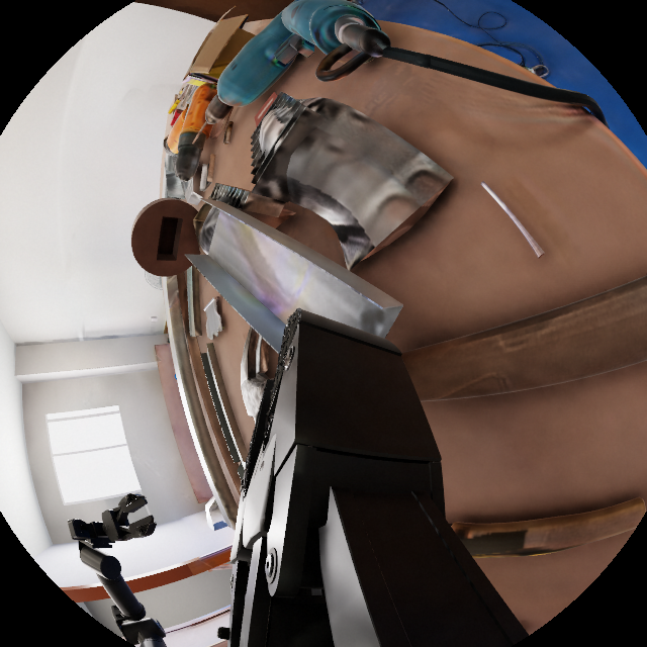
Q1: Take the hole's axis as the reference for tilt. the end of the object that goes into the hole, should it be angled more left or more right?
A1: right
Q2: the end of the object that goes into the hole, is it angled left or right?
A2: left
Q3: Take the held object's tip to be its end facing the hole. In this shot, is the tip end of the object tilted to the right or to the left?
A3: It's tilted to the left.
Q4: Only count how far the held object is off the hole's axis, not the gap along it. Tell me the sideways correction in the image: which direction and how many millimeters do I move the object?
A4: Left, 19.5 mm
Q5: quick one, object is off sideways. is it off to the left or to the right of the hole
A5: to the right
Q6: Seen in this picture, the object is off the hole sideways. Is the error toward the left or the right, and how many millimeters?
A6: Toward the right, 19.5 mm
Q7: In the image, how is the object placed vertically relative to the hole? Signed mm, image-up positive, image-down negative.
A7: +19.4 mm
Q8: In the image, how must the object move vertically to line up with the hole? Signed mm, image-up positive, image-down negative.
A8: -19.4 mm
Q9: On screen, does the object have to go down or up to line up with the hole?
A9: Down
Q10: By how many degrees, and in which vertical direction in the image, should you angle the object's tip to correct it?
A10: 9° down
